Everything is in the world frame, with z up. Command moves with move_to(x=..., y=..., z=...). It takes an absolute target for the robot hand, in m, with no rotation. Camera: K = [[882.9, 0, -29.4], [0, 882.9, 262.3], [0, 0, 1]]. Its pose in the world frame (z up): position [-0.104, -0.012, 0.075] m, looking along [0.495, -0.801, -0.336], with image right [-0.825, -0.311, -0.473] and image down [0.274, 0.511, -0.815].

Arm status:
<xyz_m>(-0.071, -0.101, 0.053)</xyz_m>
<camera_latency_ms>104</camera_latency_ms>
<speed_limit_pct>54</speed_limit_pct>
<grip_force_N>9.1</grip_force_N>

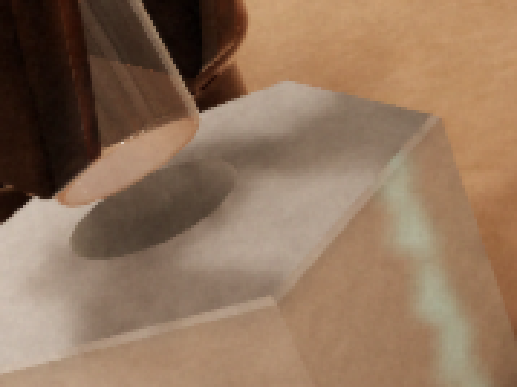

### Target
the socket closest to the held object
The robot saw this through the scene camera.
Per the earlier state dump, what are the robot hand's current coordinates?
(-0.071, -0.101, 0.053)
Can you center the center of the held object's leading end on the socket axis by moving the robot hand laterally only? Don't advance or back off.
move_to(x=-0.071, y=-0.101, z=0.053)
